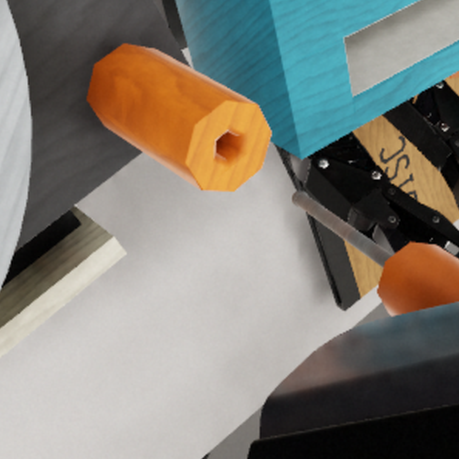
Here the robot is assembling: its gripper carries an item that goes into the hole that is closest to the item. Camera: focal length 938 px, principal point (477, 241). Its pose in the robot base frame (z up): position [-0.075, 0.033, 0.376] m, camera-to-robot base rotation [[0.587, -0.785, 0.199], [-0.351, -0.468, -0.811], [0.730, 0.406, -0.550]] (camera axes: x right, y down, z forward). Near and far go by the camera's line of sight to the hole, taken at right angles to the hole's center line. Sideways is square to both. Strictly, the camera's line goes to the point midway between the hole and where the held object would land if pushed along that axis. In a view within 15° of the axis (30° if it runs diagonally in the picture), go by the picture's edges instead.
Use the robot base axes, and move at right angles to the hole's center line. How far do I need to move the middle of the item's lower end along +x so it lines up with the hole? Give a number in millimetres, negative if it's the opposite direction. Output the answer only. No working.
1.2

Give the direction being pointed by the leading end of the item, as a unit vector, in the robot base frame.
[0.08, -0.24, -0.97]

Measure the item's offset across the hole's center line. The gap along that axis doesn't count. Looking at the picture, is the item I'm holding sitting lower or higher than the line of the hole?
lower

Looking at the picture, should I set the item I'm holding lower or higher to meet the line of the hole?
higher

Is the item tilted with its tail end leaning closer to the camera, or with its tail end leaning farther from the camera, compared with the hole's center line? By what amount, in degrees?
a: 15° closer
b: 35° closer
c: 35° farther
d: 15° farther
a

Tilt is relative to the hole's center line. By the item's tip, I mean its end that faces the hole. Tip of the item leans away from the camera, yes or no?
Yes

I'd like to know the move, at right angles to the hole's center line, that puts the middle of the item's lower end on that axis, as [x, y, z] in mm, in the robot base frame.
[1.2, 2.9, 0.0]

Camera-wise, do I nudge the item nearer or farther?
nearer

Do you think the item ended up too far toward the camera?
No

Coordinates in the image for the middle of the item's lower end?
(296, 196)

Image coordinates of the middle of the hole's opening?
(230, 147)

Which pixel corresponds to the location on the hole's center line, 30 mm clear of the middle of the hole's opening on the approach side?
(312, 196)

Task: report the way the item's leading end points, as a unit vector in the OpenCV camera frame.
[-0.57, -0.34, 0.74]

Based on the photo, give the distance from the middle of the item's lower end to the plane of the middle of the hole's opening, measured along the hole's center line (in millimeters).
23.4 mm

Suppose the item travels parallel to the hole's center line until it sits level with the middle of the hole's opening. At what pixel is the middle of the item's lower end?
(234, 158)

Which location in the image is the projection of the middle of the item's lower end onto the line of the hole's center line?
(293, 185)
